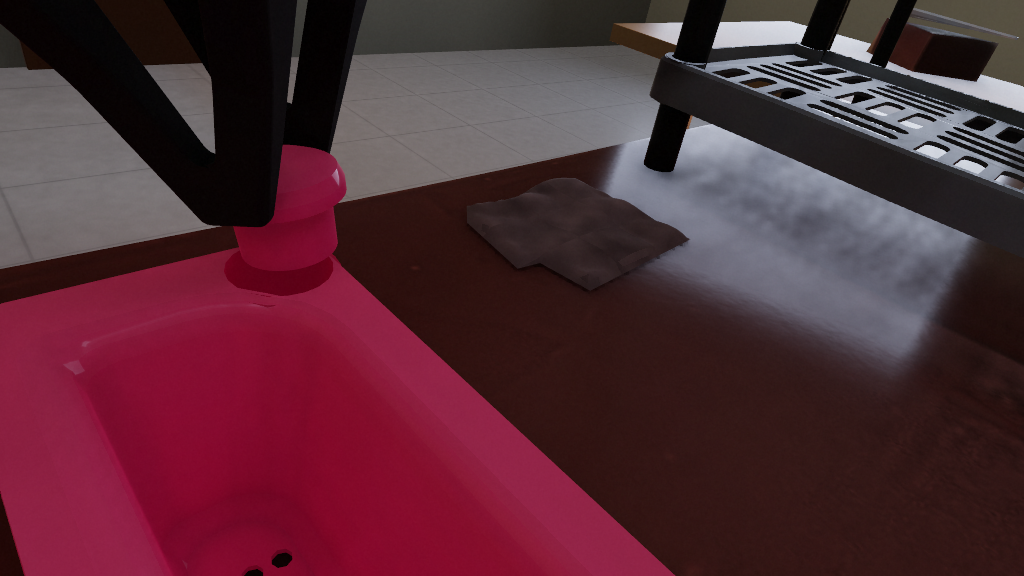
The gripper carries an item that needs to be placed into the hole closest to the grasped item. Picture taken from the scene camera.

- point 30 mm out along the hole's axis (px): (273,146)
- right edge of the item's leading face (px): (337,240)
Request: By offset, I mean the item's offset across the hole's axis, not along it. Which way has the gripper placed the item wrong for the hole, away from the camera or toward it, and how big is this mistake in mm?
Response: Away from the camera, 4 mm.
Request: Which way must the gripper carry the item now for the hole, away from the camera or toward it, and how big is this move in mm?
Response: Toward the camera, 4 mm.
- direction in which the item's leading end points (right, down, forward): [-0.03, 0.83, 0.56]
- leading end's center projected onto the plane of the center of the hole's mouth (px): (290,256)
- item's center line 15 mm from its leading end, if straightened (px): (287,189)
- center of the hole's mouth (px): (280,266)
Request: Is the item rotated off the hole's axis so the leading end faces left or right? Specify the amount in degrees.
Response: right, 7°
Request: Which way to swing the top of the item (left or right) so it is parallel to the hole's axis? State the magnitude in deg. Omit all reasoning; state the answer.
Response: right, 7°
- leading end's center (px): (290,246)
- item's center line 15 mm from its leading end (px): (278,188)
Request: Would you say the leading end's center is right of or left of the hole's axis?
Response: right
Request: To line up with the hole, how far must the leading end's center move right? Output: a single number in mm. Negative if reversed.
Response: -2
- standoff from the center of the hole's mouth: 3 mm
